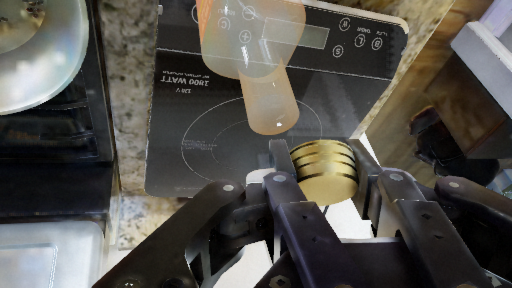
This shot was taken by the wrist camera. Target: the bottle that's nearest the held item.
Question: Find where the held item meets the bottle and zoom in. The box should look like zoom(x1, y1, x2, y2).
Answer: zoom(200, 40, 410, 250)
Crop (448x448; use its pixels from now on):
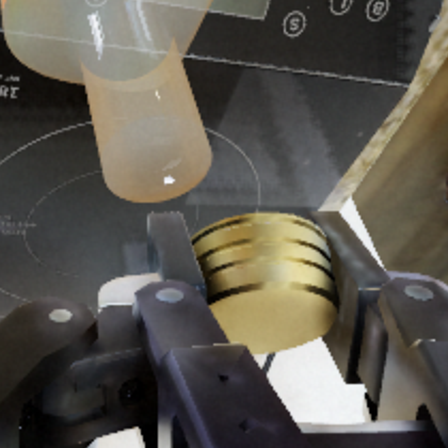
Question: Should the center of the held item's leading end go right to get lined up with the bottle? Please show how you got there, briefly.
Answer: Leading end at (252, 253), bottle at (157, 167)
Gap along the axis ≈ 23.4 mm
Pushed straight on, it lands at (224, 172)
Its miss has a component of 62.5 px right
Scale that way ≈ 4.42 px/mm
Offset = 62.5 / 4.42 = 14.1 mm
Answer: no
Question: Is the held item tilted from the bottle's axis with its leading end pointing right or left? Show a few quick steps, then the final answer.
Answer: Leading end at (252, 253)
10 mm back along its center line: (258, 295)
If it were straight, that would be at (265, 293)
The difference has a component of 7.3 px left
At about 4.95 px/mm, that's 7.3 / 4.95 = 1.5 mm
Its rear end leans asin(1.5 / 10) = 9° that way, so its leading end points right
Answer: right
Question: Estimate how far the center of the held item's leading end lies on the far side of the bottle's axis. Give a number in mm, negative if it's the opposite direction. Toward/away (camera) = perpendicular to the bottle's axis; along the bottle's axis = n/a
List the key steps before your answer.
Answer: Leading end at (252, 253), bottle at (157, 167)
Gap along the axis ≈ 23.4 mm
Pushed straight on, it lands at (224, 172)
Its miss has a component of 25.0 px farther from the camera
Scale that way ≈ 2.82 px/mm
Offset = 25.0 / 2.82 = 8.9 mm
Answer: 8.9
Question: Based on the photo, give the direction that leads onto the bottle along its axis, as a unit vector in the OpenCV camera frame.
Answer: [-0.16, -0.78, 0.61]
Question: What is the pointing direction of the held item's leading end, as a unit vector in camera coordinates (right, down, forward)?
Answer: [-0.03, -0.82, 0.57]
